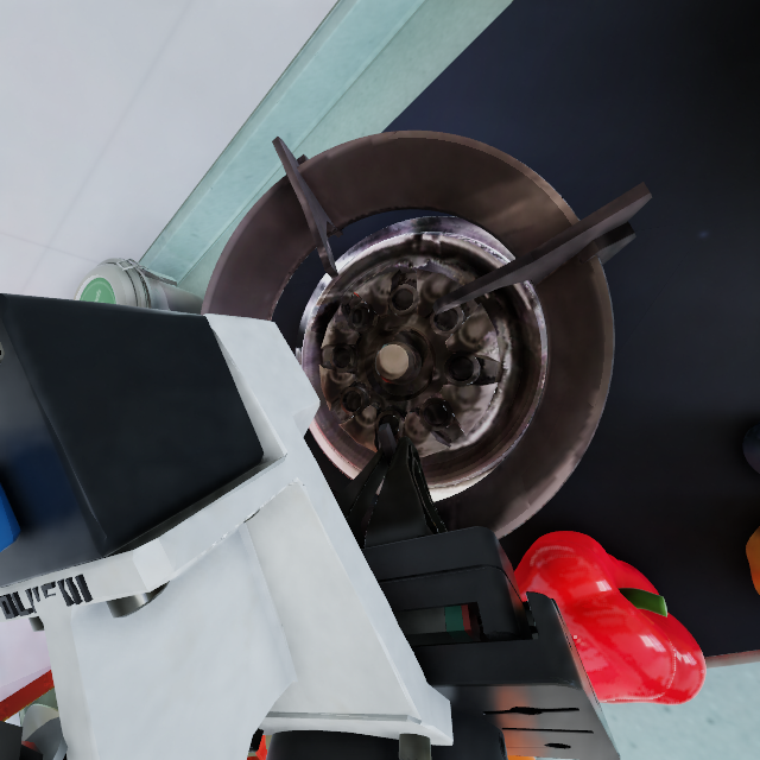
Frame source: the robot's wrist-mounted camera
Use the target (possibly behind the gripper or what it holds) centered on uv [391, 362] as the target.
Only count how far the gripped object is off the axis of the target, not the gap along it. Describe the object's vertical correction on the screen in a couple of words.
Move it down
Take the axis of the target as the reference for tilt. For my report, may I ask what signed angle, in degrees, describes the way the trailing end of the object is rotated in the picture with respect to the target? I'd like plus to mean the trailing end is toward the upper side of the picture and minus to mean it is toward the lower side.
+3°
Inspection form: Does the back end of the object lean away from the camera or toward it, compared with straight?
The back end leans 2° toward the camera.
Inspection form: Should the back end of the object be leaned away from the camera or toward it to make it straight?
The back end should be leaned 2° away from the camera.
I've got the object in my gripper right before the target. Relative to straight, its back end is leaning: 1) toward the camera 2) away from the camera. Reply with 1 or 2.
1
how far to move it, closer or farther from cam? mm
closer, 3.0 mm
